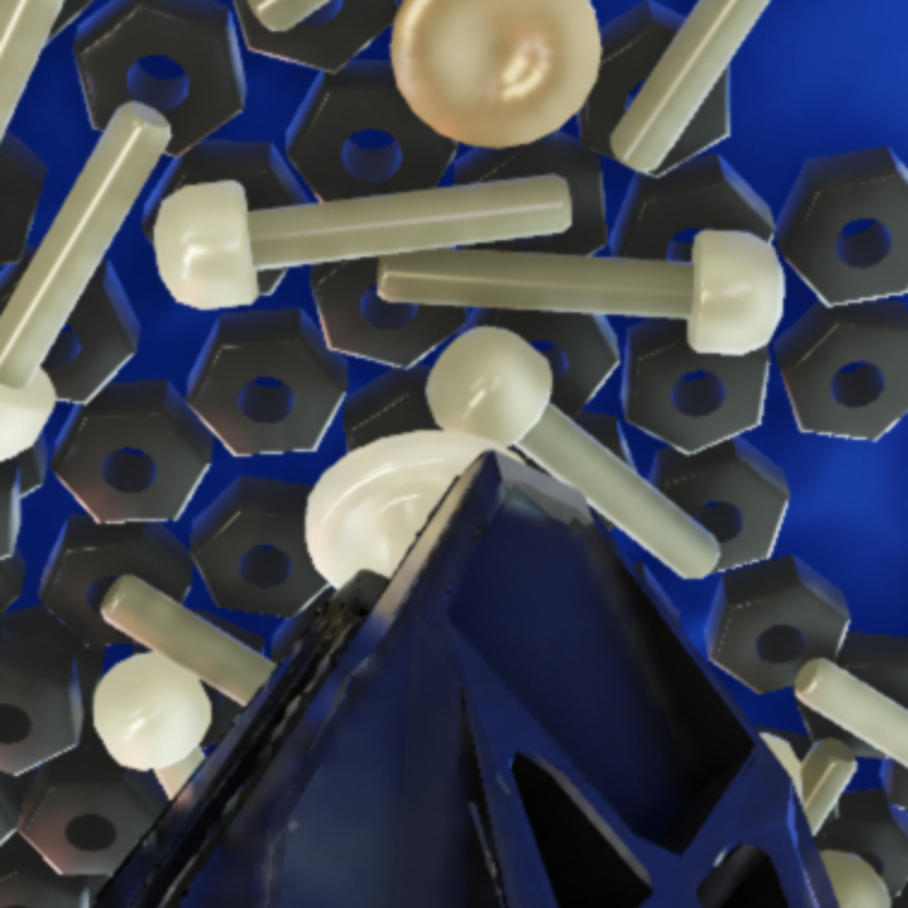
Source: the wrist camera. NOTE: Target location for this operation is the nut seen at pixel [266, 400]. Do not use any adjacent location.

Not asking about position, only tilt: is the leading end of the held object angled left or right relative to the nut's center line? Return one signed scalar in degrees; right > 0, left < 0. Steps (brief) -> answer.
Leading end at (423, 509)
10 mm back along its center line: (443, 674)
If it were straight, that would be at (425, 638)
The difference has a component of 20.9 px right
At about 21.83 px/mm, that's 20.9 / 21.83 = 1.0 mm
Its rear end leans asin(1.0 / 10) = 6° that way, so its leading end points left
Final answer: -6
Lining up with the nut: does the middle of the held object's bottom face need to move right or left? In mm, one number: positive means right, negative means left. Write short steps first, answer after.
Leading end at (423, 509), nut at (266, 400)
Gap along the axis ≈ 10.3 mm
Pushed straight on, it lands at (421, 396)
Its miss has a component of 155.0 px right
Scale that way ≈ 18.99 px/mm
Offset = 155.0 / 18.99 = 8.2 mm
Final answer: -8.2
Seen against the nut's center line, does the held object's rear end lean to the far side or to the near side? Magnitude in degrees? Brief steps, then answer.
If it were straight, the held object would be seen about 36° from end-on
It's seen about 50° from end-on
Its rear end leans 50 - 36 = 14° to the far side, so its leading end points to the near side
Final answer: 14° to the far side
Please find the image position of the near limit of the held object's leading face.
(432, 430)
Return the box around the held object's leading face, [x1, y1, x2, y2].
[306, 431, 538, 582]
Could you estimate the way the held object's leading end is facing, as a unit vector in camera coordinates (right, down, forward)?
[-0.14, -0.73, 0.67]
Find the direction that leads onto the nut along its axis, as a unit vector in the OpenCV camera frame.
[-0.07, -0.55, 0.83]
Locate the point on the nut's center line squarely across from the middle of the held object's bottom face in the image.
(256, 514)
